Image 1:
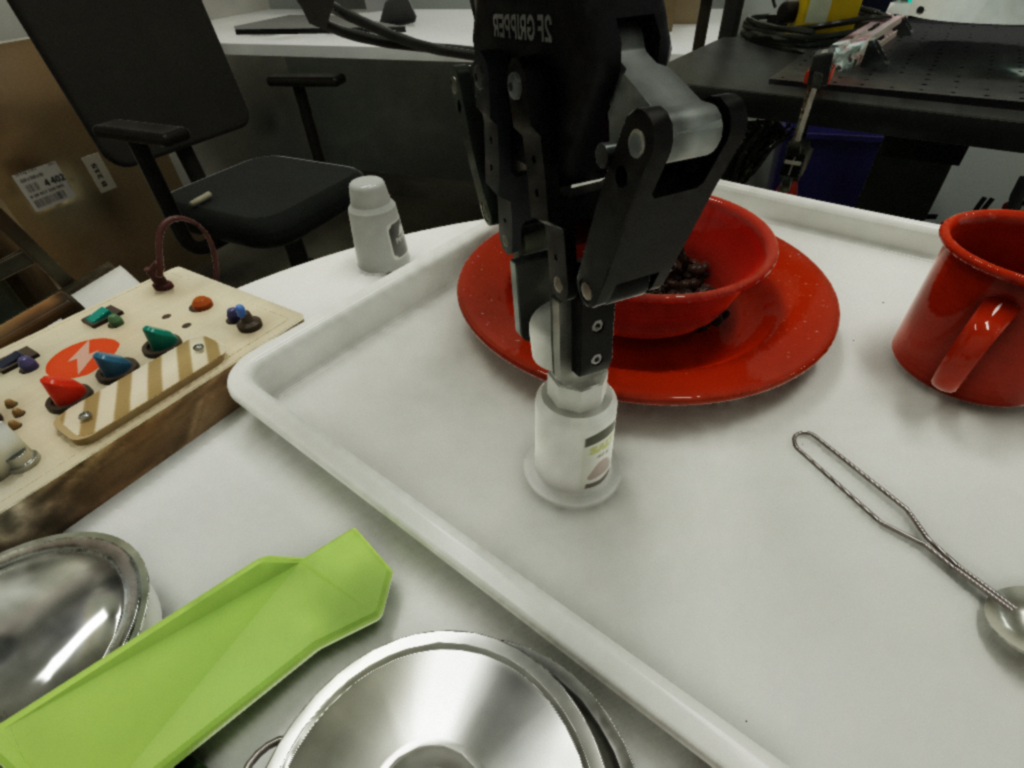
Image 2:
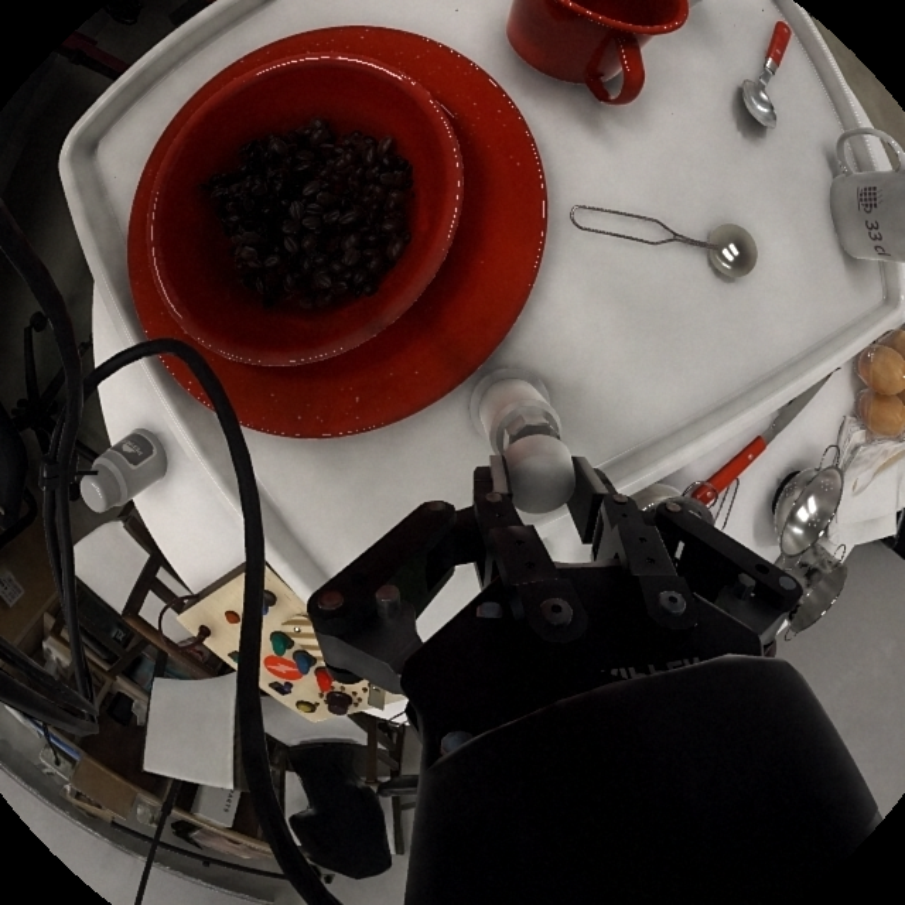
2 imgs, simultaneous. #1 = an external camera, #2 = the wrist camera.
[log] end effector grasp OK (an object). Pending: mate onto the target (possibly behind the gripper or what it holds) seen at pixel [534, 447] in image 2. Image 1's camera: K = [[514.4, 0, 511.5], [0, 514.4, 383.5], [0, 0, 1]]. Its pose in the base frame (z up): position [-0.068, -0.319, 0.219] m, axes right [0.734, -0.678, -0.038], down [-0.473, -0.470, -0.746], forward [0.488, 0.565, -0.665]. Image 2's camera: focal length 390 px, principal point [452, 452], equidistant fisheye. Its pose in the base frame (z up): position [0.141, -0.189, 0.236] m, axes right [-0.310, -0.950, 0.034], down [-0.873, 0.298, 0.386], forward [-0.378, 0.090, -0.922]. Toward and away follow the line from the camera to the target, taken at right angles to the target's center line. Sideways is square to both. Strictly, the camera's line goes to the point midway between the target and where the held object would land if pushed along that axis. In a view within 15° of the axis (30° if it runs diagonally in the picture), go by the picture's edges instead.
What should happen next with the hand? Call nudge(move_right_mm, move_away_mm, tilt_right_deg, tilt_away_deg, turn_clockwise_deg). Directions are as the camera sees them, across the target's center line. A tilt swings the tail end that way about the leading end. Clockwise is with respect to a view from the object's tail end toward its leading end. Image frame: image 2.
nudge(3.6, -2.1, 9, -6, 0)
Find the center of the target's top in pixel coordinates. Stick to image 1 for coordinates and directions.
[578, 371]
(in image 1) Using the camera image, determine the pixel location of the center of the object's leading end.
[569, 346]
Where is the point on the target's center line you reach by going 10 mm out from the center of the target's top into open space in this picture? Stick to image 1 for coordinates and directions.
[579, 353]
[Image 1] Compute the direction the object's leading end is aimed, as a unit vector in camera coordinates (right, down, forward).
[0.22, 0.73, 0.65]
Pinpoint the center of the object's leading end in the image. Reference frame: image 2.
[535, 466]
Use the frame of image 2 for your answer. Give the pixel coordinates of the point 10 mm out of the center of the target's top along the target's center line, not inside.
[539, 455]
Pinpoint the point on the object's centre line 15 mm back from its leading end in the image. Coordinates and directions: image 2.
[540, 487]
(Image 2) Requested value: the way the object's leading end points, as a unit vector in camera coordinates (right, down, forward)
[0.04, -0.53, 0.85]
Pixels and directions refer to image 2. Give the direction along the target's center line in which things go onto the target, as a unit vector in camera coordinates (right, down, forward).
[-0.03, -0.39, 0.92]
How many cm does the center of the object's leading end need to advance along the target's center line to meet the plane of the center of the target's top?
1.35 cm
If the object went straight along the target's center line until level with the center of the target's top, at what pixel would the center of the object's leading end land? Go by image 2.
[529, 454]
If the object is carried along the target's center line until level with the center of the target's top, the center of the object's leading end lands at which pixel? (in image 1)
[568, 371]
